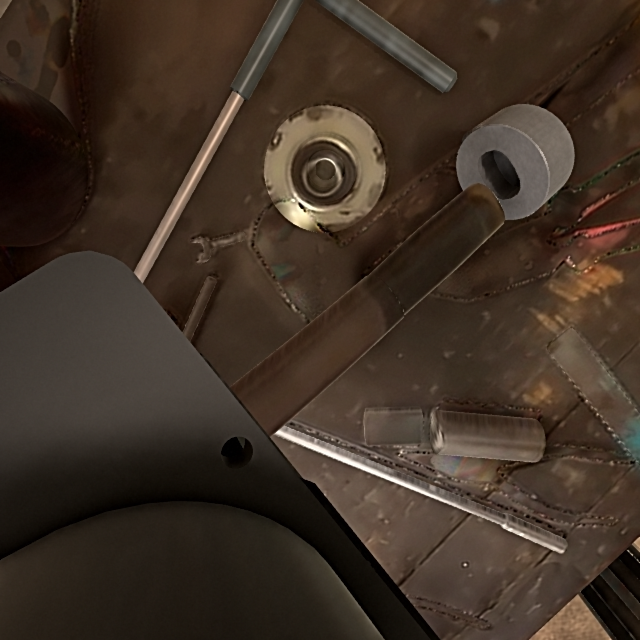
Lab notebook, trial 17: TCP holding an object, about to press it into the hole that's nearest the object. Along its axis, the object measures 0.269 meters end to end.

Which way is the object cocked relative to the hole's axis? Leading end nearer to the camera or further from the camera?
nearer

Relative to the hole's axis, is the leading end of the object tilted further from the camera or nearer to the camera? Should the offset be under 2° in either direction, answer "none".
nearer

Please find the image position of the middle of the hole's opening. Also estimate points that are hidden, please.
(498, 175)

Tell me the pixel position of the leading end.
(489, 201)

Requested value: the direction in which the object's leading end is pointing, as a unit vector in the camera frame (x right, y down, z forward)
[0.74, -0.63, 0.26]

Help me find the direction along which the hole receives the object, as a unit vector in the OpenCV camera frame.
[0.72, -0.60, 0.34]

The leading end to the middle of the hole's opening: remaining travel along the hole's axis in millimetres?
11 mm

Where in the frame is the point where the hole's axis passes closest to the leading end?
(482, 188)

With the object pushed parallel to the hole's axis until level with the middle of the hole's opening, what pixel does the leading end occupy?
(505, 188)

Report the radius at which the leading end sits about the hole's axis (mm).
6
